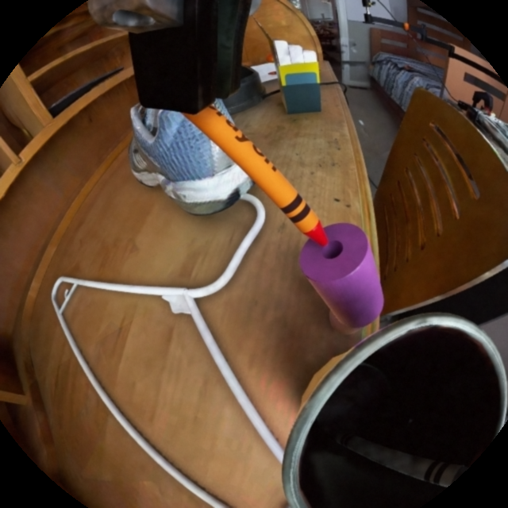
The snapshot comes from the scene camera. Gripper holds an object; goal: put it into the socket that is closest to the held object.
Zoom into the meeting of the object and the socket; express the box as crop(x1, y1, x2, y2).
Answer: crop(280, 190, 380, 290)
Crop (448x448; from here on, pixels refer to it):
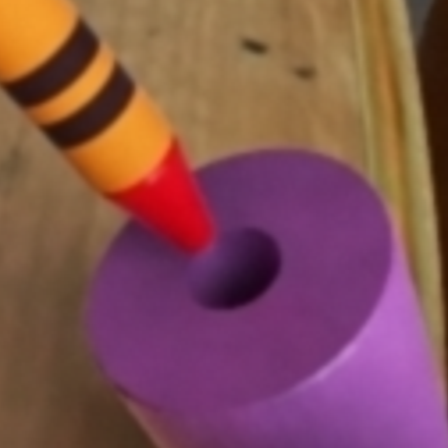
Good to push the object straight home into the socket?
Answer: No. Swing the object's tail end 7.6° right and 6.1° closer to the camera, pivoting on its leading end. Move the object 1.4 mm right and 2.3 mm closer to the camera. Then push it straight in.
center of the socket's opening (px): (233, 268)
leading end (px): (201, 242)
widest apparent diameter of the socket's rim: 102 px
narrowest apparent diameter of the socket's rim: 74 px
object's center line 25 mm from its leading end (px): (23, 31)
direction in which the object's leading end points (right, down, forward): [0.68, 0.60, 0.42]
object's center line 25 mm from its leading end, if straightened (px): (67, 19)
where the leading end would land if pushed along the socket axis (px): (210, 259)
